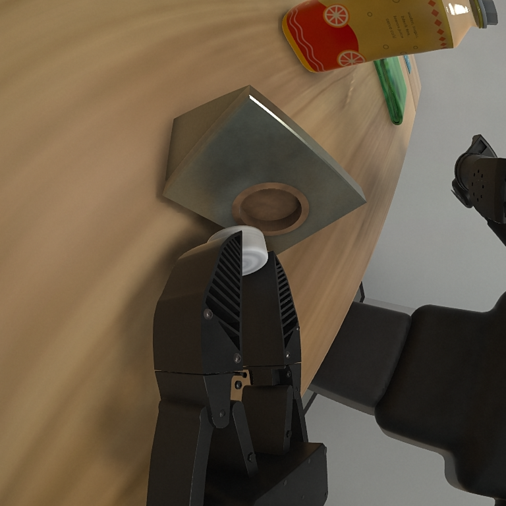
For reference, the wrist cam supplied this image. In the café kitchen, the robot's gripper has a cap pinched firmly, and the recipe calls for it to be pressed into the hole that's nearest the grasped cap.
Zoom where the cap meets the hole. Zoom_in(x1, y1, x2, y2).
zoom_in(110, 130, 300, 320)
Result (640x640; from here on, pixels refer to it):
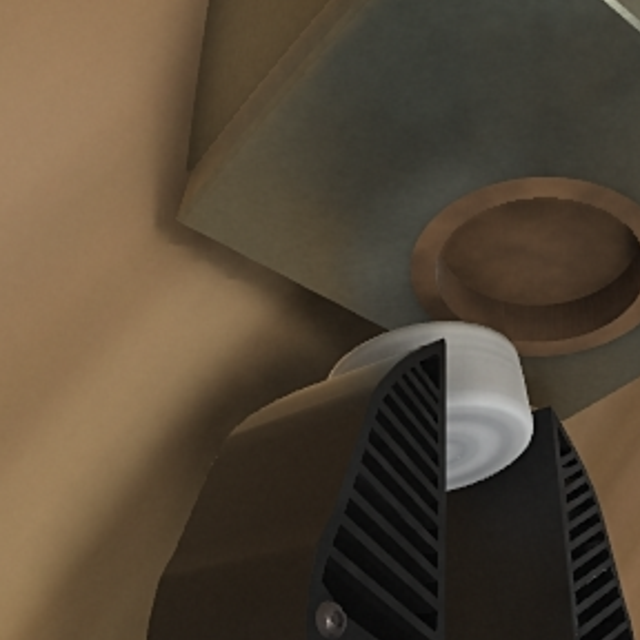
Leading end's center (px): (422, 379)
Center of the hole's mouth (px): (541, 276)
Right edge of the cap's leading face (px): (518, 362)
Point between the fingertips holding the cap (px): (430, 396)
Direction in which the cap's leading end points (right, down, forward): [-0.22, -0.85, 0.48]
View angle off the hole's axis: 47 deg

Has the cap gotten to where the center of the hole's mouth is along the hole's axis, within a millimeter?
No
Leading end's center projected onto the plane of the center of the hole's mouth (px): (424, 339)

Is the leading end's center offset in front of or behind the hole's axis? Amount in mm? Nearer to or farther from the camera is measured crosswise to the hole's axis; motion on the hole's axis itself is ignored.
Behind, 15.5 mm

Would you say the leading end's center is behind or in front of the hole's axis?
Behind

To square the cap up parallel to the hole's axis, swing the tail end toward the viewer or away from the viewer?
Toward

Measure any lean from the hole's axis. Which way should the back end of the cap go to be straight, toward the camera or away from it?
Toward the camera, by 4°.

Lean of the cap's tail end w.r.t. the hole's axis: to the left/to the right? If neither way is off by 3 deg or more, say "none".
Right
